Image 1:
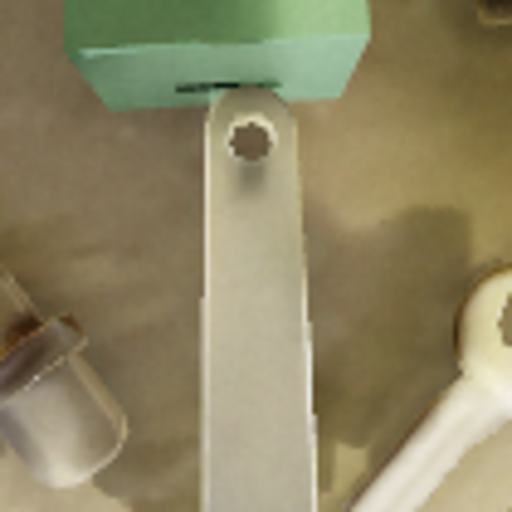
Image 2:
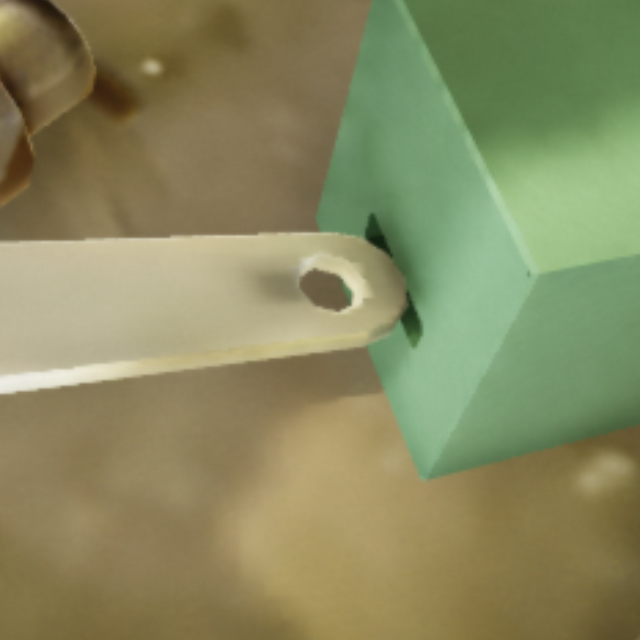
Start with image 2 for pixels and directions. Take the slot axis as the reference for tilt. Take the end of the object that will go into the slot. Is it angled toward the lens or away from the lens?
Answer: Away from the lens
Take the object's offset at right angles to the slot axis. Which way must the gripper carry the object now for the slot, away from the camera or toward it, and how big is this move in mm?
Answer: Away from the camera, 5.6 mm.
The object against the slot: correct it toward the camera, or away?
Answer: away
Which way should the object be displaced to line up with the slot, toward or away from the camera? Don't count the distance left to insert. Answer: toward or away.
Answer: away
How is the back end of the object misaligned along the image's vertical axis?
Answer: Tilted up
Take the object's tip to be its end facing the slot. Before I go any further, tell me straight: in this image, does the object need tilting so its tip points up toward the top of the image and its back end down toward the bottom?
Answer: Yes
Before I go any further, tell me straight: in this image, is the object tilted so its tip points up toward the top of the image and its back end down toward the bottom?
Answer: No
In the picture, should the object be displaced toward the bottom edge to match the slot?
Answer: No
